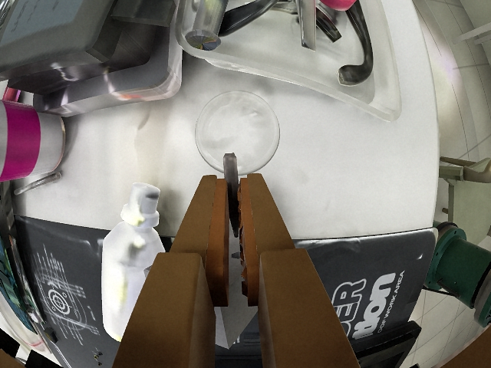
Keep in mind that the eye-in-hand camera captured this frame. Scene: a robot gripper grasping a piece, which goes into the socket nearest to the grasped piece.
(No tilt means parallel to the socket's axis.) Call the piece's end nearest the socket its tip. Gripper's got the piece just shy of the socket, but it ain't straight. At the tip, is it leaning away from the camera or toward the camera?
Away
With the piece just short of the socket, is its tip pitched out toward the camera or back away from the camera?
Back away from the camera
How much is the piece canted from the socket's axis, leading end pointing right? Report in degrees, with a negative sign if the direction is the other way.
-0.6
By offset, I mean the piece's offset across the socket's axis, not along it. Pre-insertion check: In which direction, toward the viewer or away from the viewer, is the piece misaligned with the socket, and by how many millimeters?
Toward the viewer, 5.5 mm
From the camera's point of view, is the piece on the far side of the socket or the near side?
The near side
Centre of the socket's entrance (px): [238, 255]
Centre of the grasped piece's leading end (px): [236, 236]
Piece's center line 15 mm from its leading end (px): [232, 191]
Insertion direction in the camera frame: [0.08, 0.99, 0.14]
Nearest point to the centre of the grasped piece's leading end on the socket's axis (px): [235, 230]
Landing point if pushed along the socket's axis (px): [239, 262]
